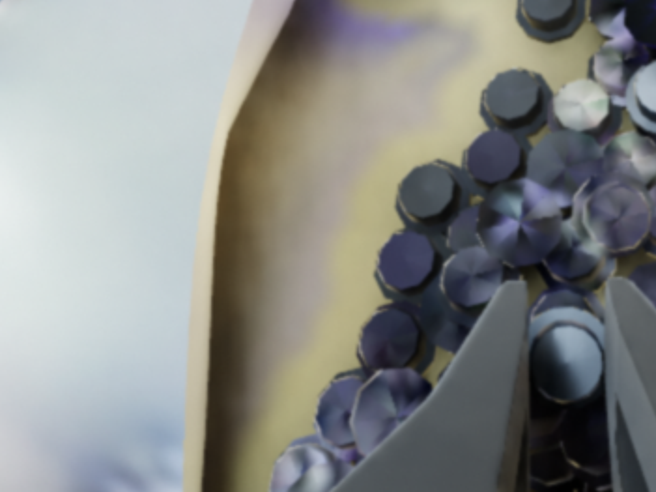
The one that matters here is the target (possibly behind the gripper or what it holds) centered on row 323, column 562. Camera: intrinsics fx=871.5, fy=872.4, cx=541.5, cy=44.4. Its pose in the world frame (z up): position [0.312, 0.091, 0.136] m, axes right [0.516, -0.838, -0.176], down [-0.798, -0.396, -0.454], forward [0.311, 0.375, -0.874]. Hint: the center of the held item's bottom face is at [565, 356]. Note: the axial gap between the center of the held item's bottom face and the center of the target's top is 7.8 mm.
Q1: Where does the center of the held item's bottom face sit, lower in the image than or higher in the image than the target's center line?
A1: lower
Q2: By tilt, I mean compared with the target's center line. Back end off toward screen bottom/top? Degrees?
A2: Toward screen bottom, 17°
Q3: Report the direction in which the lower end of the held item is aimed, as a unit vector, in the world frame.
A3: [0.16, 0.31, -0.94]
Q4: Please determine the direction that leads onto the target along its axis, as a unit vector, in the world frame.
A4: [0.00, 0.00, -1.00]
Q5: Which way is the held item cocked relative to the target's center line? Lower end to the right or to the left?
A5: left
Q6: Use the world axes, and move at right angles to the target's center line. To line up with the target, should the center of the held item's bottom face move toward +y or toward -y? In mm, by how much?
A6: +y, 4 mm
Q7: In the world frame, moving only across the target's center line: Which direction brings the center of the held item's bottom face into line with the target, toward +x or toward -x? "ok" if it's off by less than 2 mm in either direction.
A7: +x
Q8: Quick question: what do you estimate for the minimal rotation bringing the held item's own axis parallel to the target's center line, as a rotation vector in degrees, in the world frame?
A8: [-18, 9, 0]
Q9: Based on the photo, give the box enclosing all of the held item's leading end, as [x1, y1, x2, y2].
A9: [517, 306, 613, 407]
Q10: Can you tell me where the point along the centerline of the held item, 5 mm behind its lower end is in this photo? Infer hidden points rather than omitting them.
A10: [567, 363]
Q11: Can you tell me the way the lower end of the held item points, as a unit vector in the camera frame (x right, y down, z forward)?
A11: [-0.01, 0.18, 0.98]
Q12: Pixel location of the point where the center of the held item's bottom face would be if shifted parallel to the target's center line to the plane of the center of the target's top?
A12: [573, 364]
